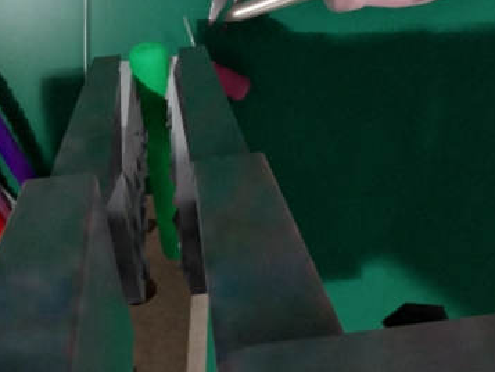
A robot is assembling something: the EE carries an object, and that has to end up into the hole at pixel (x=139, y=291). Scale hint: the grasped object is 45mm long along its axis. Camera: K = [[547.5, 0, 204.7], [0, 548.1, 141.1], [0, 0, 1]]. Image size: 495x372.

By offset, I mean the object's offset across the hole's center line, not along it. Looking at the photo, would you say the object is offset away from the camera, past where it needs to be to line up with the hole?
Yes

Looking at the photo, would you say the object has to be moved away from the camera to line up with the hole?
No

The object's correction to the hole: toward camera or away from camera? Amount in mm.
Toward camera, 3.8 mm.

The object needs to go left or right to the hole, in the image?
Left
